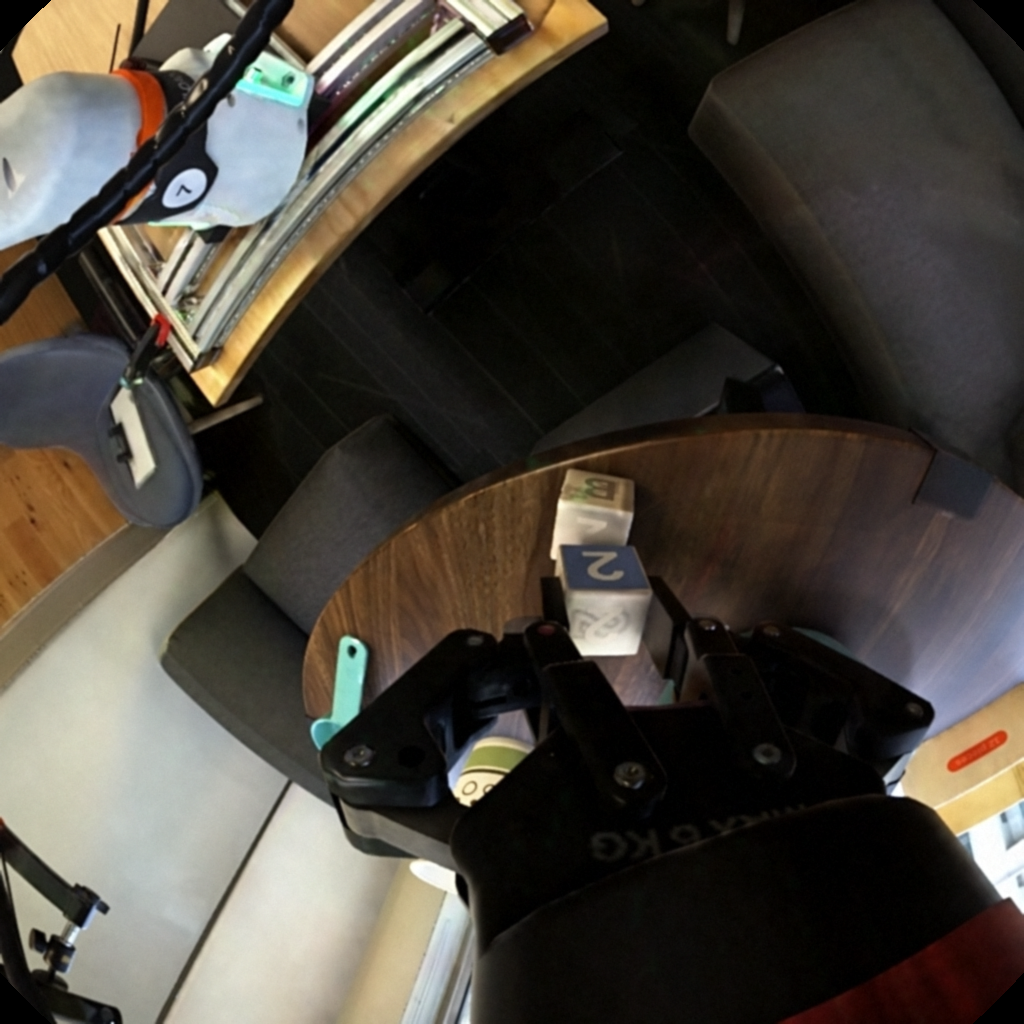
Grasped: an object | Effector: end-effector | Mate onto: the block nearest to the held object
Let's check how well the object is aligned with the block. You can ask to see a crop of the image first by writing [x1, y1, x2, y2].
[460, 430, 700, 670]
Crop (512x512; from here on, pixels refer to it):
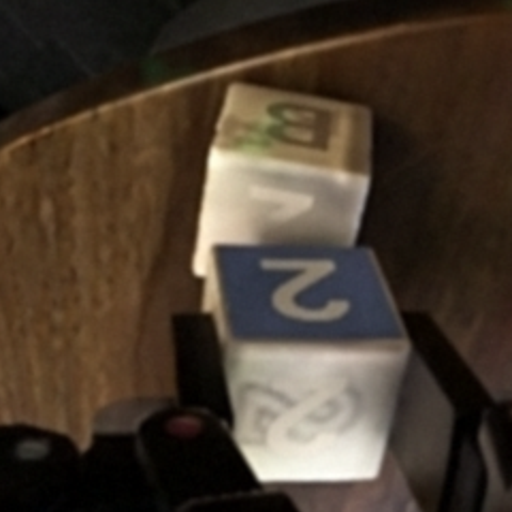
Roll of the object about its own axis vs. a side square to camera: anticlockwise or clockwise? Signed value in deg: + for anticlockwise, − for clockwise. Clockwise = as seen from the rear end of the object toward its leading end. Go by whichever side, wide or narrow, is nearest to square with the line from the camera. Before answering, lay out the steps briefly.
Across its leading end, its midline runs from (201, 310) to (359, 312)
Square to the camera, that would run from (203, 331) to (359, 290)
So it's rolled about 19° clockwise
Answer: -19
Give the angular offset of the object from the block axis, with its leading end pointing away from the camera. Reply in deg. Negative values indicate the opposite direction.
+4
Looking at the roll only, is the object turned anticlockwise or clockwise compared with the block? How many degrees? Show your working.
Across its leading end, its midline runs from (201, 310) to (359, 312)
Matched to the block, that would run from (201, 307) to (358, 315)
So it's rolled about 3° anticlockwise
Answer: 3° anticlockwise
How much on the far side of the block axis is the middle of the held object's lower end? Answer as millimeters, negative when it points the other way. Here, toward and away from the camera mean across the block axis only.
+9.2
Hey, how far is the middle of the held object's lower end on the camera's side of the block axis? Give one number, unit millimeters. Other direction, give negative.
-9.2
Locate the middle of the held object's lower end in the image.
(281, 311)
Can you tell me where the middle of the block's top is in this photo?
(277, 228)
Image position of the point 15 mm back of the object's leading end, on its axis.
(294, 362)
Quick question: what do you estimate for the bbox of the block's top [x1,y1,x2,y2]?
[191, 147, 370, 304]
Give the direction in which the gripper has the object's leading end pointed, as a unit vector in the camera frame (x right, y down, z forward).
[0.00, -0.46, 0.89]
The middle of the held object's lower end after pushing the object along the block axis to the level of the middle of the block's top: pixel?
(287, 270)
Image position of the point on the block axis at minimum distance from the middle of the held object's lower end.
(271, 268)
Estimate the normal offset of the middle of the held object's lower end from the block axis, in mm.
9.6
